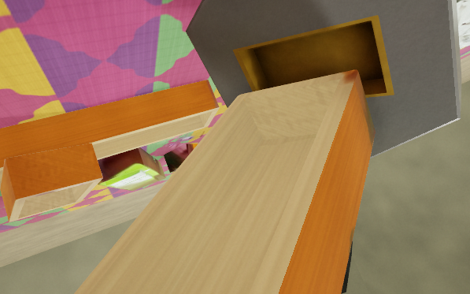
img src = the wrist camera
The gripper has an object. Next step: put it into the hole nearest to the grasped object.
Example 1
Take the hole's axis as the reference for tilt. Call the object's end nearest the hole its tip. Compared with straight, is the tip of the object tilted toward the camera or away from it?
The tip is tilted 5° away from the camera.
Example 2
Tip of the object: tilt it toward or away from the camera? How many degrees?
Toward, 5°
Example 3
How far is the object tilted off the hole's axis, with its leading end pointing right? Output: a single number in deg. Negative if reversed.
0
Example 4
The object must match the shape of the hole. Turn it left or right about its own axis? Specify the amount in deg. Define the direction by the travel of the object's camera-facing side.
2° right
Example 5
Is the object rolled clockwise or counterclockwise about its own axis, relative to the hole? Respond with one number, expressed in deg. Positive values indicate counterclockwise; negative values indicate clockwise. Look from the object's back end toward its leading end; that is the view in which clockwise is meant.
2
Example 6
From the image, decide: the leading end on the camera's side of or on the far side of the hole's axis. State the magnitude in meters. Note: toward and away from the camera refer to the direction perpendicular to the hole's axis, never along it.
0.0219 m to the far side
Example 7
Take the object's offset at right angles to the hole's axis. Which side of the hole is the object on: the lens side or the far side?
the far side
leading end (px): (302, 111)
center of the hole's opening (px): (307, 70)
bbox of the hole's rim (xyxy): [238, 20, 386, 105]
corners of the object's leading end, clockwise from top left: (239, 94), (358, 68), (375, 130), (262, 142)
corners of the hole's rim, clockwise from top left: (238, 51), (371, 20), (386, 92), (263, 105)
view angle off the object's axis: 37°
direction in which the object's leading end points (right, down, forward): [0.40, -0.60, 0.69]
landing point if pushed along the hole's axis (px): (306, 103)
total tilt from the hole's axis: 5°
